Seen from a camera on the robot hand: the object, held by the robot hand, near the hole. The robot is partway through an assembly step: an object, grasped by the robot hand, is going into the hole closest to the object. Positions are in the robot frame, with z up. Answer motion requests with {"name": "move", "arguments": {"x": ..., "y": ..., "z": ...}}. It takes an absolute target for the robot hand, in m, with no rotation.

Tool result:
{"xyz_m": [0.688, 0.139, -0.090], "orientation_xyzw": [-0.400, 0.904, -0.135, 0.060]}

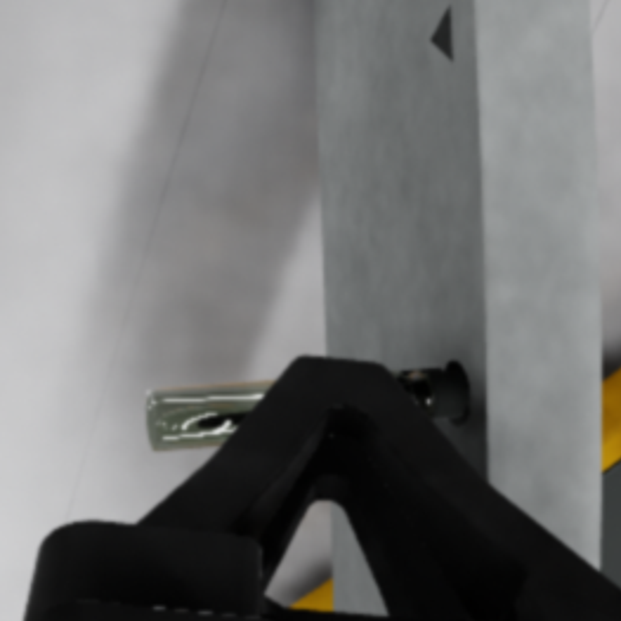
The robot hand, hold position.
{"name": "move", "arguments": {"x": 0.688, "y": 0.139, "z": -0.090}}
